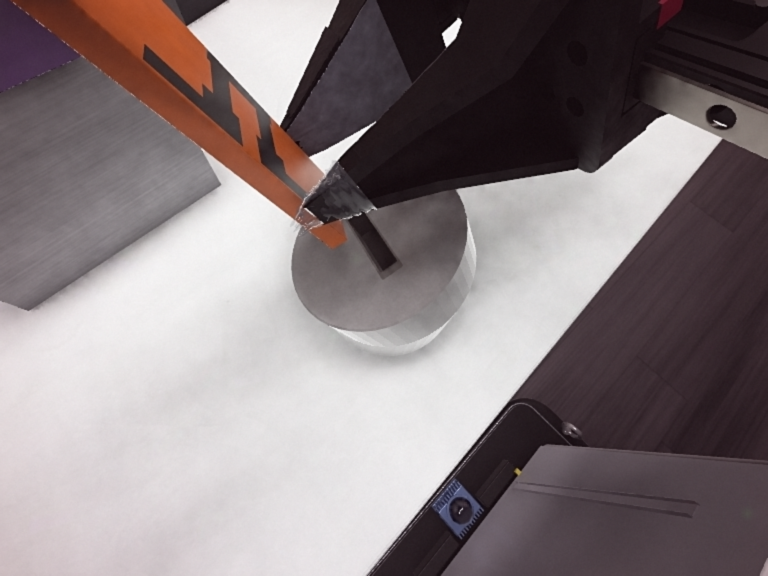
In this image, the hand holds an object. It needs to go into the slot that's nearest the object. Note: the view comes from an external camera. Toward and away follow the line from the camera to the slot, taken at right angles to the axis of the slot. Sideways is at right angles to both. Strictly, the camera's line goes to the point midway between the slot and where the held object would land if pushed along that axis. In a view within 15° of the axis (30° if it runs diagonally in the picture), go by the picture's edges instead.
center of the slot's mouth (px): [370, 239]
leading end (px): [330, 211]
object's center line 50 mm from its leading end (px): [225, 114]
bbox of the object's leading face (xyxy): [314, 177, 348, 249]
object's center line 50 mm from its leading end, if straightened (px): [236, 105]
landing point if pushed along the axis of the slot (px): [360, 245]
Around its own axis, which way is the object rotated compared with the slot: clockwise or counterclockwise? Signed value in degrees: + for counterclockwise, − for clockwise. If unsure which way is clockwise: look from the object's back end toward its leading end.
-10.9
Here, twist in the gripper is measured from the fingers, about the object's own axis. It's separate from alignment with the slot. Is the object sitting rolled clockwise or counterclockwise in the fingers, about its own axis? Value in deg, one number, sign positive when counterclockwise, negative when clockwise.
-13.5
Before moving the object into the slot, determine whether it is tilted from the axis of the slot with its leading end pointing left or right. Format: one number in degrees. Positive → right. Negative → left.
4.5
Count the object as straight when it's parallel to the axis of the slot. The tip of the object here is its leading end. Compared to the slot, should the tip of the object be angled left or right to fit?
Left.
